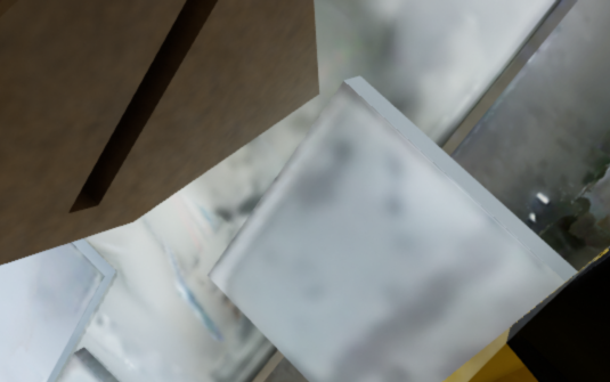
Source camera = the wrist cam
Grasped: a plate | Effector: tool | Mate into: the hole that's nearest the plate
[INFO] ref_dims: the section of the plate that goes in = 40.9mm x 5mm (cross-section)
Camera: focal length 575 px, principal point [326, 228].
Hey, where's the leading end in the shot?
[272, 185]
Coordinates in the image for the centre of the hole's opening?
[143, 104]
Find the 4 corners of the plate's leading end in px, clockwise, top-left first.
[338, 75], [356, 71], [225, 263], [206, 275]
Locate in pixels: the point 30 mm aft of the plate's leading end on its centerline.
[425, 335]
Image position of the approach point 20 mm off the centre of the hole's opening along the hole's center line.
[242, 199]
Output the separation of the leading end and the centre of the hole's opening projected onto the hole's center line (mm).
21 mm
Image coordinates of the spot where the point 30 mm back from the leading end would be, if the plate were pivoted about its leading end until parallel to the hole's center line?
[427, 333]
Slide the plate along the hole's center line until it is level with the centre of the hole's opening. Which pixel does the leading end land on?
[173, 90]
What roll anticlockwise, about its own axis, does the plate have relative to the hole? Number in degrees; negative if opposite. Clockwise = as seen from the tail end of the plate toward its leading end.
10
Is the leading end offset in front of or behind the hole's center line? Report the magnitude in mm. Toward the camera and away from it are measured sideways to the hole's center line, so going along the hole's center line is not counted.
Behind, 3 mm
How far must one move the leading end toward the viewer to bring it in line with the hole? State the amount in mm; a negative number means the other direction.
3
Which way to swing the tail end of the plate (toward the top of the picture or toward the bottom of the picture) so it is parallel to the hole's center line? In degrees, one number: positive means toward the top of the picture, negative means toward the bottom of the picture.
1
